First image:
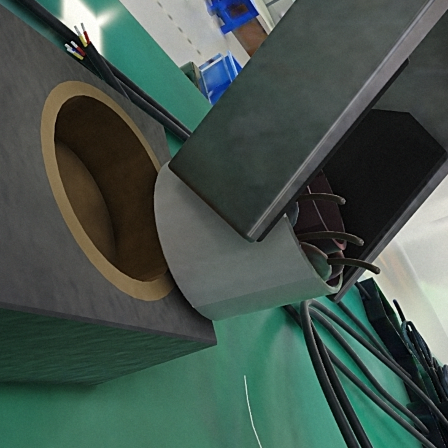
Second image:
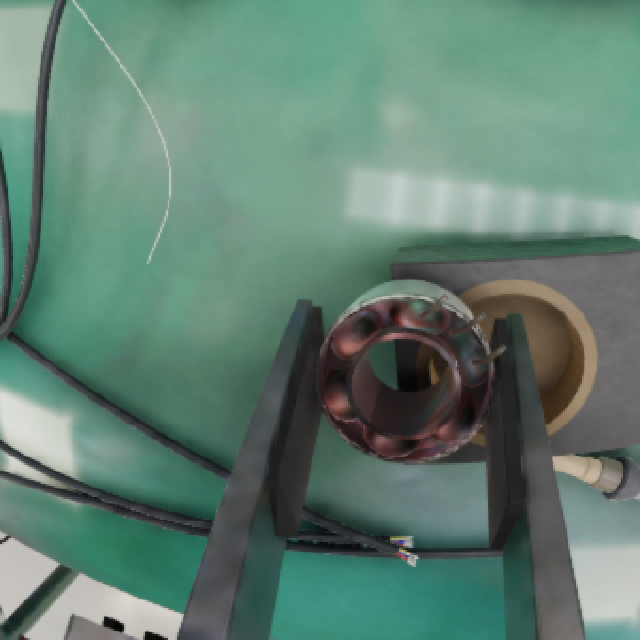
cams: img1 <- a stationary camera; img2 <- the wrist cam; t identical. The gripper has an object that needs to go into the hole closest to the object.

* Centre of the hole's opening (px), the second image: (508, 368)
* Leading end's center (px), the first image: (197, 236)
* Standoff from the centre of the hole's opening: 3.7 mm
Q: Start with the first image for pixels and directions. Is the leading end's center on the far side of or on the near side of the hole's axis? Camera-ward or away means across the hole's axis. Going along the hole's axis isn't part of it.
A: Far side
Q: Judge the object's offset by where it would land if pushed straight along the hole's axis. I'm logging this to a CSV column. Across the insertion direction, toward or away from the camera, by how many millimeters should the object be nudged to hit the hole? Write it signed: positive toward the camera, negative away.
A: 23.8
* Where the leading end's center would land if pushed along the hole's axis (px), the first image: (186, 241)
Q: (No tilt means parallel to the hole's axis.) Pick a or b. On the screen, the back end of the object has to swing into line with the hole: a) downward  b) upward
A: b
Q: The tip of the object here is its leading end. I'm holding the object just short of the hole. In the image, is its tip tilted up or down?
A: Up
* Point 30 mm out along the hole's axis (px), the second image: (522, 408)
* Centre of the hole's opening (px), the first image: (120, 182)
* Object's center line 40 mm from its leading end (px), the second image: (403, 392)
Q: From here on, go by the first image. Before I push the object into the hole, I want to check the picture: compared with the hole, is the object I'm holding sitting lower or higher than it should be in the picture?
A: lower
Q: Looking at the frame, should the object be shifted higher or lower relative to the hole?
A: Higher
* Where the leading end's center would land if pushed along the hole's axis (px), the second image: (409, 348)
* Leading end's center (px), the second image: (409, 352)
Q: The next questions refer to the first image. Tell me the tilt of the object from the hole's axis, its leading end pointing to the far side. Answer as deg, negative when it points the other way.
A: 4
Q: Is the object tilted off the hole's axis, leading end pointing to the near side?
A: No
